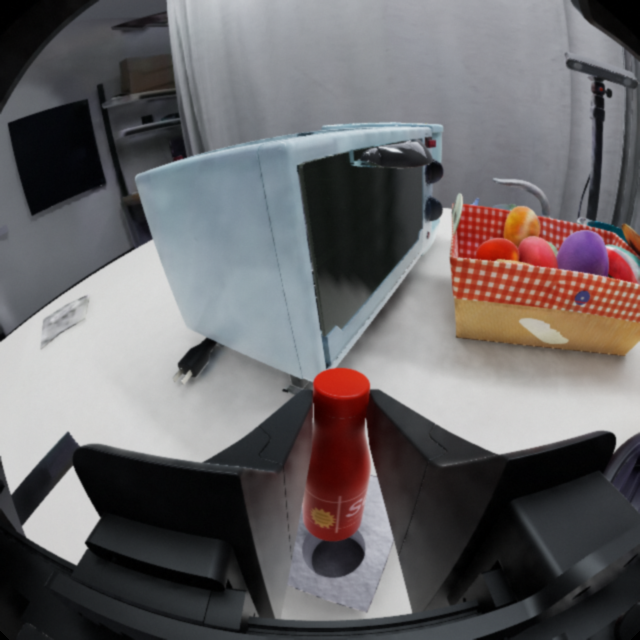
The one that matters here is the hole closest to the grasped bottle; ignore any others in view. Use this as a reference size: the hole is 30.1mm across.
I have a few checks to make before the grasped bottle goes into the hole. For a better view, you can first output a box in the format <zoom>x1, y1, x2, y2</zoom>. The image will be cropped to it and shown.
<zoom>180, 320, 500, 640</zoom>
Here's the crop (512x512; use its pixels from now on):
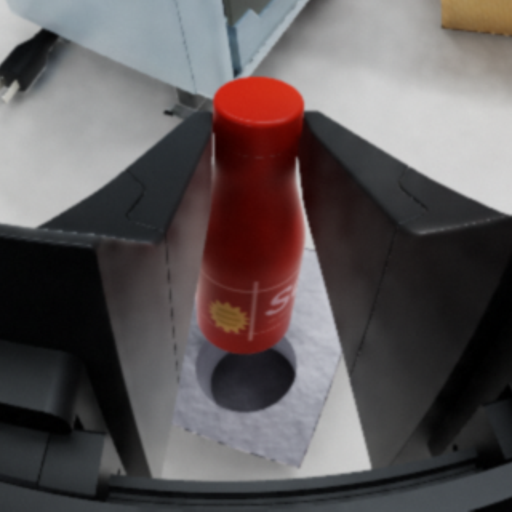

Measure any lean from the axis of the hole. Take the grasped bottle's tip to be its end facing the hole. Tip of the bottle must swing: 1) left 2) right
2

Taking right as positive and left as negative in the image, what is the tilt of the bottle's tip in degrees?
-7°

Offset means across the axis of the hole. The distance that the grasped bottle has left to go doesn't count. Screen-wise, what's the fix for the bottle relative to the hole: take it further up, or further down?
Take it further down on the screen.

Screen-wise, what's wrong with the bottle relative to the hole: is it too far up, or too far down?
It's too far up on the screen.

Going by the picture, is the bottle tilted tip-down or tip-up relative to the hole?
tip-down

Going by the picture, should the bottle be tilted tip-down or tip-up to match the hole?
tip-up
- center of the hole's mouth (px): [245, 366]
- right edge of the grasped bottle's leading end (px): [289, 318]
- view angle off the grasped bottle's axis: 33 degrees
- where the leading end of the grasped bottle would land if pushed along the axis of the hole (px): [244, 323]
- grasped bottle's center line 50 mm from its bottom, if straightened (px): [224, 254]
